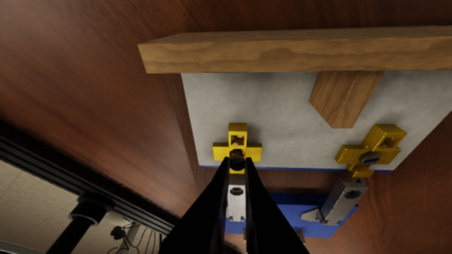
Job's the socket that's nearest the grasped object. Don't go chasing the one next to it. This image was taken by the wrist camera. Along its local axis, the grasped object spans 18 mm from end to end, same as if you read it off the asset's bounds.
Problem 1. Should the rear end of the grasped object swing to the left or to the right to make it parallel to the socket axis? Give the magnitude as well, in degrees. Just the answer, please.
1° left
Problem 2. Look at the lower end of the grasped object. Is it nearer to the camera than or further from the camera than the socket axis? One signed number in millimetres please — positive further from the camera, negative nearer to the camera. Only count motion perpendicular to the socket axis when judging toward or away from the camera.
-1.9
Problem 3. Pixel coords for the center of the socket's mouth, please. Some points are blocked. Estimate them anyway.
[237, 154]
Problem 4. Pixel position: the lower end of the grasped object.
[237, 153]
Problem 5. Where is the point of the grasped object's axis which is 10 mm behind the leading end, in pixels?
[237, 159]
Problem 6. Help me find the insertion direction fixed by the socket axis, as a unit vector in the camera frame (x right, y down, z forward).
[0.05, -0.58, 0.81]
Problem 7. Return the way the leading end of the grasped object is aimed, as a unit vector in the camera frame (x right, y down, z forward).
[0.05, -0.37, 0.93]
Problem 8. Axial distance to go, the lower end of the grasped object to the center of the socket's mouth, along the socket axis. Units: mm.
0.5 mm
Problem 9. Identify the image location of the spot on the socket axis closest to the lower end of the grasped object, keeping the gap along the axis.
[237, 154]
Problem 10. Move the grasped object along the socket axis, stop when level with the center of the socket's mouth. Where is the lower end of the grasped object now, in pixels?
[237, 153]
